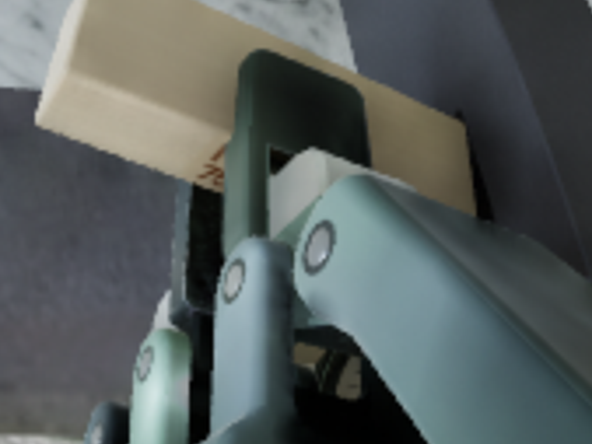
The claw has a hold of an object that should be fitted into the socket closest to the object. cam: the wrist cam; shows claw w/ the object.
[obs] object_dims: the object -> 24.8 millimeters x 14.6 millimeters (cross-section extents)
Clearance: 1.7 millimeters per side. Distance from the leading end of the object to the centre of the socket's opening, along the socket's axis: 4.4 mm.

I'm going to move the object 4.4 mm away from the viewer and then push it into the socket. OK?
No. Swing the object's tail end 13.2° toward the bottom of the picture, pivoting on its leading end. Then make that move, and push it straight in.
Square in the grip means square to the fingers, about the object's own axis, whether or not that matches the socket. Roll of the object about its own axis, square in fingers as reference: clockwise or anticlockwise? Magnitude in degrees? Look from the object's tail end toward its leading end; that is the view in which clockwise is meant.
3.7° clockwise
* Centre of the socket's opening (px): (454, 192)
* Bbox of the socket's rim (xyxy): [415, 106, 499, 278]
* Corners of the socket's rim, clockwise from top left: (460, 106), (499, 232), (446, 278), (415, 158)
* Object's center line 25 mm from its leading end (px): (337, 148)
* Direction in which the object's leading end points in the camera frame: [0.85, 0.34, 0.40]
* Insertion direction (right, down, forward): [0.91, 0.11, 0.39]
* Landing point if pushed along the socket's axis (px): (466, 196)
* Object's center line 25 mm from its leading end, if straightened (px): (328, 181)
